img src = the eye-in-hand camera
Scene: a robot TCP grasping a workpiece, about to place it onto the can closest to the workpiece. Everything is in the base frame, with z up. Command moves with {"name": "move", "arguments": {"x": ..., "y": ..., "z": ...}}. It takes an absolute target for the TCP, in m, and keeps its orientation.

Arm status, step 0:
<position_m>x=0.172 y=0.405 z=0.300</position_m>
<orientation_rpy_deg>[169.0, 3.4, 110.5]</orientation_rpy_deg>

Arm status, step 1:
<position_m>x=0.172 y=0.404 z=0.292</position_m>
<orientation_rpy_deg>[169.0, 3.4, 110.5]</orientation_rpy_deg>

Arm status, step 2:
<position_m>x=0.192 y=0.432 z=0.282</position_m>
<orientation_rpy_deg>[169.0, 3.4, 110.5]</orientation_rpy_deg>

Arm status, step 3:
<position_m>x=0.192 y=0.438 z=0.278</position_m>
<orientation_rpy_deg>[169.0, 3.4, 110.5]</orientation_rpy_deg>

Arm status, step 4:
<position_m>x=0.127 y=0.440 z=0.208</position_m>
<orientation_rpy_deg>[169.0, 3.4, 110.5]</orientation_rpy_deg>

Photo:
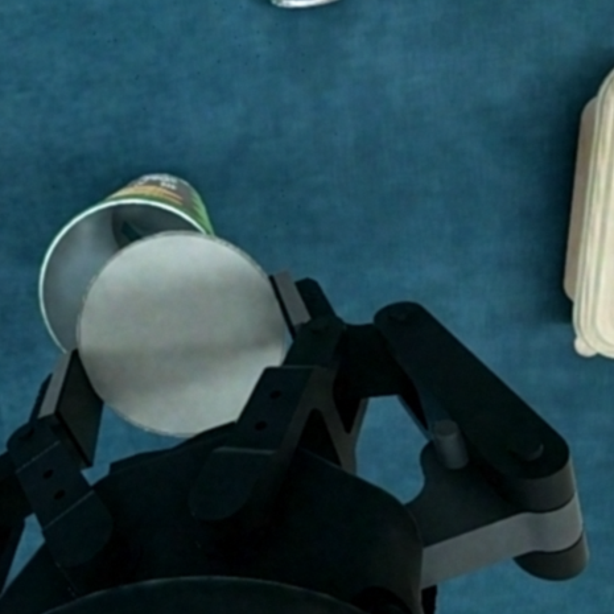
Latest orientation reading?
[169.0, 3.4, 110.5]
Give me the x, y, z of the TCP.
x=0.127 y=0.440 z=0.208
